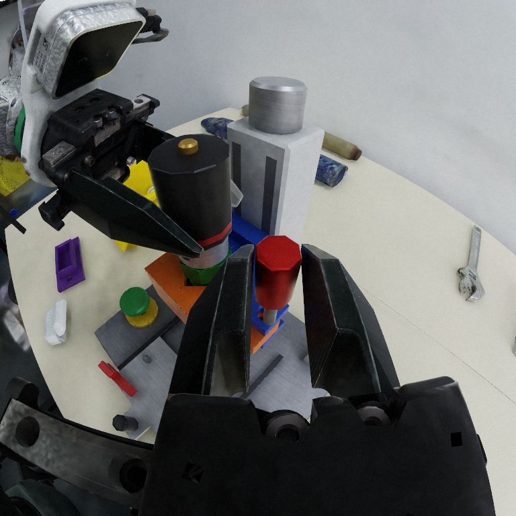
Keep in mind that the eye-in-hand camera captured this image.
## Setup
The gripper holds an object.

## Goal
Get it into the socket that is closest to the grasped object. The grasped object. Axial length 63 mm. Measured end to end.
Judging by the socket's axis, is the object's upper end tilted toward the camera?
yes
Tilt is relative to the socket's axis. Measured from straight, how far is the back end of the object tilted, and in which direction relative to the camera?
3°, toward the camera
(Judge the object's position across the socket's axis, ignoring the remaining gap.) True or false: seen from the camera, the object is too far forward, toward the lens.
True
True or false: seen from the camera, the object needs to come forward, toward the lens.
False
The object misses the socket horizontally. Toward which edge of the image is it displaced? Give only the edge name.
right
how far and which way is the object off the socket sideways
3.5 mm right
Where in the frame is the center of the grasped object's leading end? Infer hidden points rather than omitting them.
x=268, y=323
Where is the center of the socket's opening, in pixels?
x=263, y=313
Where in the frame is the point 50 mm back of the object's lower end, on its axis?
x=275, y=272
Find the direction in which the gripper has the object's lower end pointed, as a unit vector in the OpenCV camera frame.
[-0.01, 0.59, 0.81]
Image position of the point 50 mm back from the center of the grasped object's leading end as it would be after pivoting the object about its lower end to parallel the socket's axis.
x=278, y=268
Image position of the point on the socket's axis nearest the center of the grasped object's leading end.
x=264, y=309
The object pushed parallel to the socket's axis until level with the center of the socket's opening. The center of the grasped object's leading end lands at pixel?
x=268, y=326
